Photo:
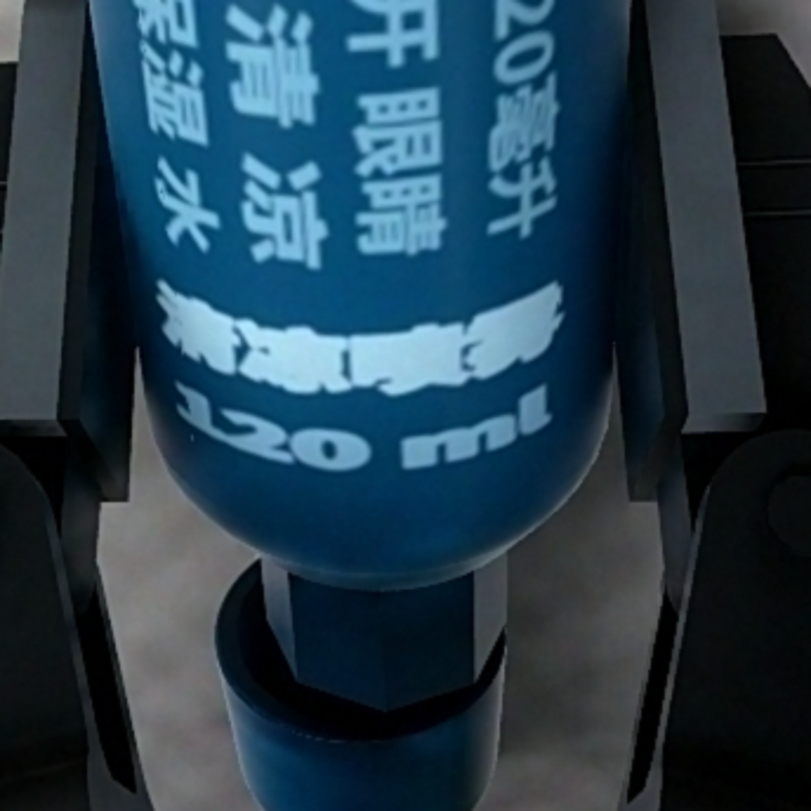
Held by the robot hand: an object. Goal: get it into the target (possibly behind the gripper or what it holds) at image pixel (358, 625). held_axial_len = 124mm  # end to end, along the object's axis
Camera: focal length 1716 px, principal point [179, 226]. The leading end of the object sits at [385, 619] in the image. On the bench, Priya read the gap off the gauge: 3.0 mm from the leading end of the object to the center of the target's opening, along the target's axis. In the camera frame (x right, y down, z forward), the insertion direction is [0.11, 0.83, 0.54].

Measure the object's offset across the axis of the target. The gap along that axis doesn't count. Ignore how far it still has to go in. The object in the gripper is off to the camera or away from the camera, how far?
To the camera, 2.2 mm.
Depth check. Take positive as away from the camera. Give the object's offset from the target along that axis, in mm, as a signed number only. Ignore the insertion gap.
-2.2
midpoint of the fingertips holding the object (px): [363, 88]
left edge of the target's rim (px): [235, 630]
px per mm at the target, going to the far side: 7.7
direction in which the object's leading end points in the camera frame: [0.10, 0.83, 0.54]
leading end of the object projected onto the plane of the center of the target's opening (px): [387, 641]
